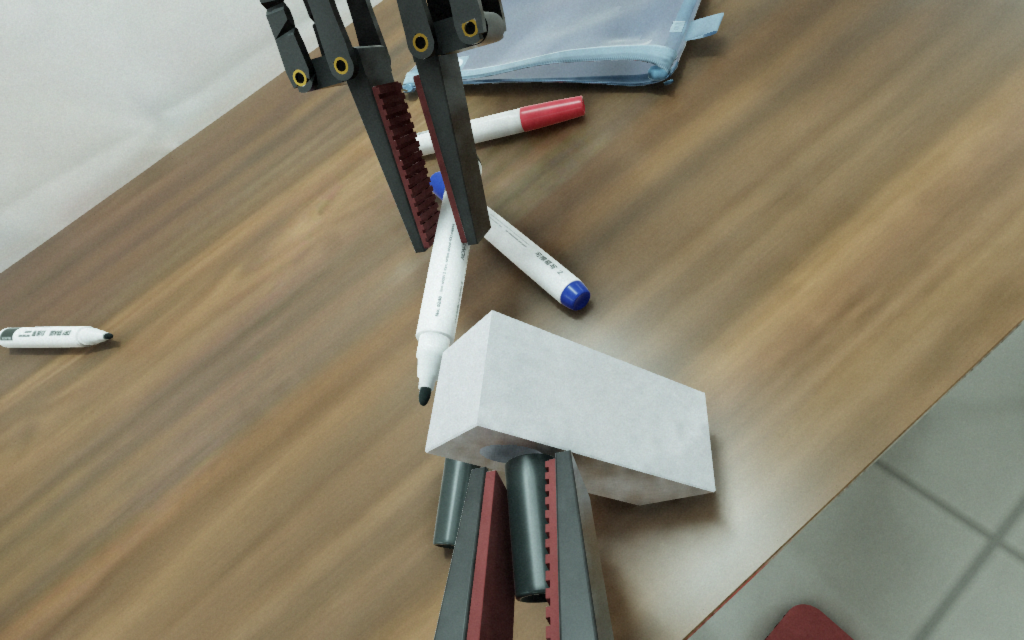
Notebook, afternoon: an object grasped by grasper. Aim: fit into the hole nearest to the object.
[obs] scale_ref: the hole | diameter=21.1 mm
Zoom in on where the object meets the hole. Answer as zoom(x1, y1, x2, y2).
zoom(400, 400, 620, 620)
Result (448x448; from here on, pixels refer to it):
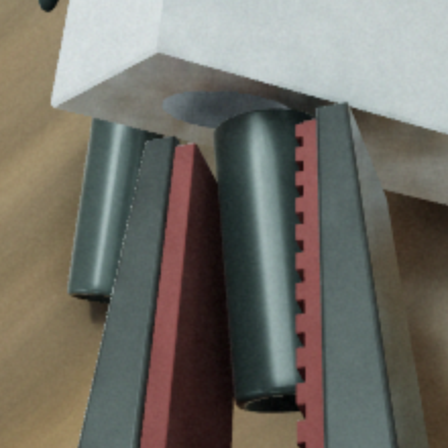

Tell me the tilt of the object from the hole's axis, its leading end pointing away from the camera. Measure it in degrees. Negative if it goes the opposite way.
7

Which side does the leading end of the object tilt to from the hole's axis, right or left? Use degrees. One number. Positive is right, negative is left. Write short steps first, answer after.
Leading end at (267, 130)
30 mm back along its center line: (285, 340)
If it were straight, that would be at (251, 344)
The difference has a component of 33.3 px right
At about 7.24 px/mm, that's 33.3 / 7.24 = 4.6 mm
Its back end leans asin(4.6 / 30) = 9° that way, so its leading end points left
Answer: -9

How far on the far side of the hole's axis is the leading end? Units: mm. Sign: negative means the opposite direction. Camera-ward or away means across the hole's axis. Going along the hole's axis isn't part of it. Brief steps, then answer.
Leading end at (267, 130), hole at (228, 112)
Gap along the axis ≈ 2.4 mm
Pushed straight in, it lands at (268, 114)
Its miss has a component of 1.0 px towards the camera
Scale that way ≈ 1.84 px/mm
Offset = 1.0 / 1.84 = 0.5 mm
Answer: -0.5

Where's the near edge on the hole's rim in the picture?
(229, 91)

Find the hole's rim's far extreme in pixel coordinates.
(228, 130)

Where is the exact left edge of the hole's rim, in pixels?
(161, 105)

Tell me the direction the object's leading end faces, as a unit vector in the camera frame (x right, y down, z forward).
[-0.06, -0.79, 0.61]

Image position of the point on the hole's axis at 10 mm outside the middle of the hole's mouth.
(222, 177)

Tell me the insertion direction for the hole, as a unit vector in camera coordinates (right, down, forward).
[0.09, -0.85, 0.51]

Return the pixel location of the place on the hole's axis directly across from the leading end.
(227, 127)
